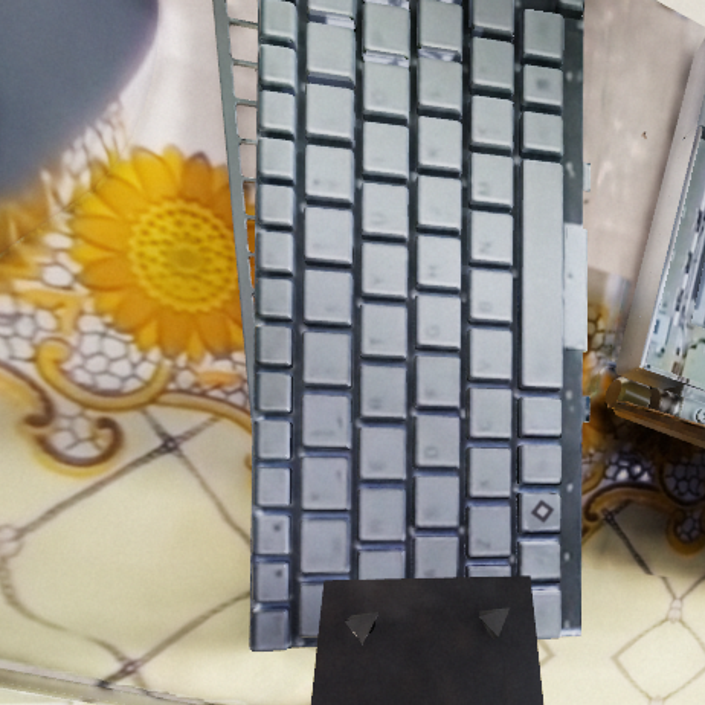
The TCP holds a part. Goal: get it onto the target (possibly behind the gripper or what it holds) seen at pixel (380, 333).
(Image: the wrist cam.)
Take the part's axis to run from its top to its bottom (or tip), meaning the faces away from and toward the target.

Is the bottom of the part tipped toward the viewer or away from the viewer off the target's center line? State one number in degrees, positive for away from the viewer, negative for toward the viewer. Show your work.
If it were straight, the part would be seen about 28° from end-on
It's seen about 33° from end-on
Its top leans 33 - 28 = 5° away from the viewer, so its bottom points toward the viewer
=> -5

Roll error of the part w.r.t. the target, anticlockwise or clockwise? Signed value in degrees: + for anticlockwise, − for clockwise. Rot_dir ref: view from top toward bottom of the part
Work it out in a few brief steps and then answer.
Across its bottom, its midline runs from (256, 237) to (589, 265)
Matched to the target, that would run from (256, 247) to (589, 256)
So it's rolled about 3° clockwise
=> -3

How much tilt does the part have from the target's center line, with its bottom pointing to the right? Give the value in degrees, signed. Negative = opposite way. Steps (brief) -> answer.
Bottom at (431, 252)
10 mm back along its center line: (433, 230)
If it were straight, that would be at (436, 234)
The difference has a component of 4.0 px to the left
At about 3.39 px/mm, that's 4.0 / 3.39 = 1.2 mm
Its top leans asin(1.2 / 10) = 7° that way, so its bottom points to the right
=> +7

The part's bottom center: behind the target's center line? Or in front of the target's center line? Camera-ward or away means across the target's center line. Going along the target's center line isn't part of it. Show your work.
Bottom at (431, 252), target at (380, 333)
Gap along the axis ≈ 45.6 mm
Pushed straight on, it lands at (418, 306)
Its miss has a component of 35.6 px away from the viewer
Scale that way ≈ 2.29 px/mm
Offset = 35.6 / 2.29 = 15.5 mm
=> behind

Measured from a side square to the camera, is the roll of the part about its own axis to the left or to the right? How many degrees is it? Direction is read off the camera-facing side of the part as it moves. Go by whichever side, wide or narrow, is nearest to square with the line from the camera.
right, 2°

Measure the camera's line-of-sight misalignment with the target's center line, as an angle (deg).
17°
